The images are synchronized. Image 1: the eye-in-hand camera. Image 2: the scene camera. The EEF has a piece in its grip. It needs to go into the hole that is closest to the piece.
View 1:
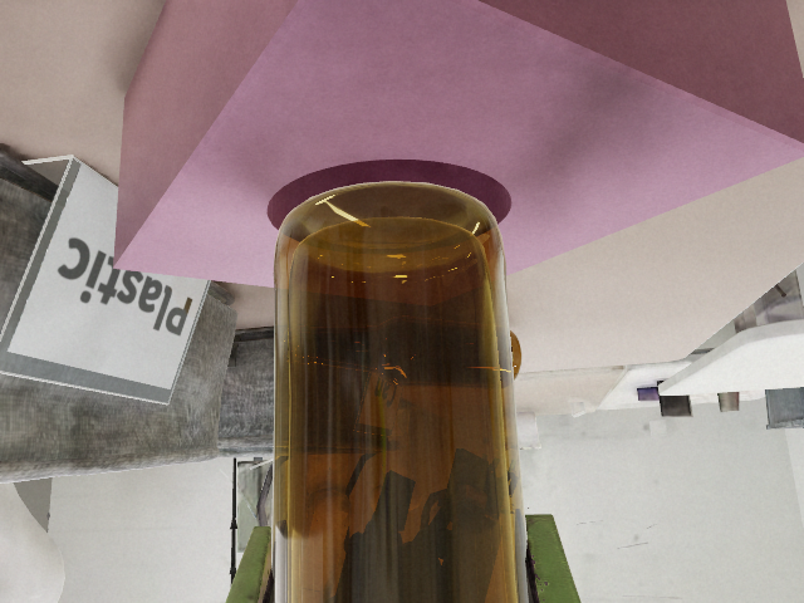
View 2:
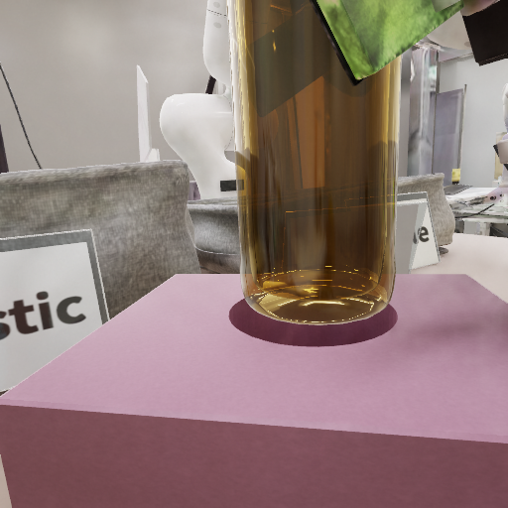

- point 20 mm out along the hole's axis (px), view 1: [393, 294]
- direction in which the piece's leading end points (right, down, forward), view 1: [-0.04, -0.96, 0.26]
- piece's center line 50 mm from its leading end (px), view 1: [396, 434]
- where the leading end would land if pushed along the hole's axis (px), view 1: [387, 211]
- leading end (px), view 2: [315, 301]
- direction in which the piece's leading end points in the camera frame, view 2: [0.04, 0.98, 0.20]
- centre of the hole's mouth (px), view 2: [310, 309]
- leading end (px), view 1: [388, 220]
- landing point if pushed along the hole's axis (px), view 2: [315, 308]
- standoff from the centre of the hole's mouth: 2.5 mm
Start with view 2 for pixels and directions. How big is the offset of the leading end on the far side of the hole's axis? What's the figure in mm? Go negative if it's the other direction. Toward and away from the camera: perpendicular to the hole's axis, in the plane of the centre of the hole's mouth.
1.7
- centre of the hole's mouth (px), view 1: [389, 214]
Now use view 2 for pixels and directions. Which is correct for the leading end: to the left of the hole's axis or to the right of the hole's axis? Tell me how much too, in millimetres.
right, 1.9 mm
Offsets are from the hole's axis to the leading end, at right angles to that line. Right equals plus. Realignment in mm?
-1.9 mm
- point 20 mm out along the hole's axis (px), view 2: [309, 255]
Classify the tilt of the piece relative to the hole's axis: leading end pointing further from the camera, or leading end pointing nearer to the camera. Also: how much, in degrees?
0°
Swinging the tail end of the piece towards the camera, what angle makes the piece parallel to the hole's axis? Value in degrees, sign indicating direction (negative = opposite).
0
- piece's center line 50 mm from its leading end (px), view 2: [314, 159]
